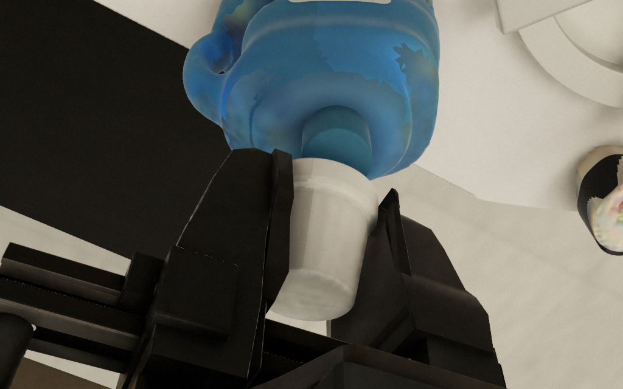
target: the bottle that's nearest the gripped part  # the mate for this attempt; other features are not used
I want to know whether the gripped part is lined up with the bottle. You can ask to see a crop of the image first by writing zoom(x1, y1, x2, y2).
zoom(140, 70, 450, 380)
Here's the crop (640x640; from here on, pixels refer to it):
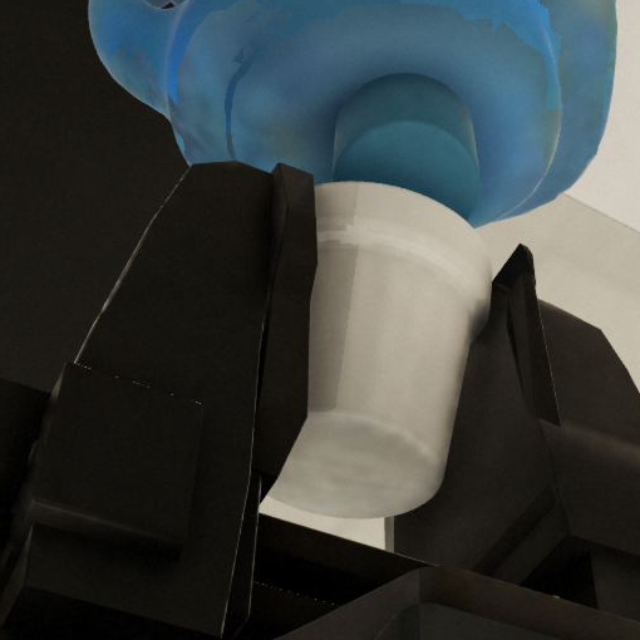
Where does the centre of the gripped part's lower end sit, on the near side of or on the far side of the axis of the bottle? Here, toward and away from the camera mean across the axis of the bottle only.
Far side
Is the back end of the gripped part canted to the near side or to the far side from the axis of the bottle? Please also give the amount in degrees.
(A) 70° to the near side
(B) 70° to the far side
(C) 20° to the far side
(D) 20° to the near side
C
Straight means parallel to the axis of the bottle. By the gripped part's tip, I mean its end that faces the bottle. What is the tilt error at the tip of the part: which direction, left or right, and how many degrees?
Right, 7°
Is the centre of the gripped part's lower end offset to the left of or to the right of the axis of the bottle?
Left
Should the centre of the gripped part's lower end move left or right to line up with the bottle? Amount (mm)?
4.0 mm right
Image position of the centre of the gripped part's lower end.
(368, 261)
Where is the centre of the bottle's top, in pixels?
(405, 188)
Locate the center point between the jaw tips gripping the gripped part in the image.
(359, 270)
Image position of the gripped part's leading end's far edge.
(376, 334)
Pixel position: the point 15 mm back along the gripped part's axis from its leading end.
(349, 387)
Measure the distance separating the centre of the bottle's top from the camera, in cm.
13.7 cm
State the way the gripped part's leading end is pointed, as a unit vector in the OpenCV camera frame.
[0.12, -0.78, 0.62]
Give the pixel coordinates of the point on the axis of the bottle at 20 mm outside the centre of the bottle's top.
(411, 293)
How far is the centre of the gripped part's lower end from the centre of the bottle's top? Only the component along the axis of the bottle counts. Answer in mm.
7.7 mm
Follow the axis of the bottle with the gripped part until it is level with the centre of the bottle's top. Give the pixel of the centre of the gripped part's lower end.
(368, 223)
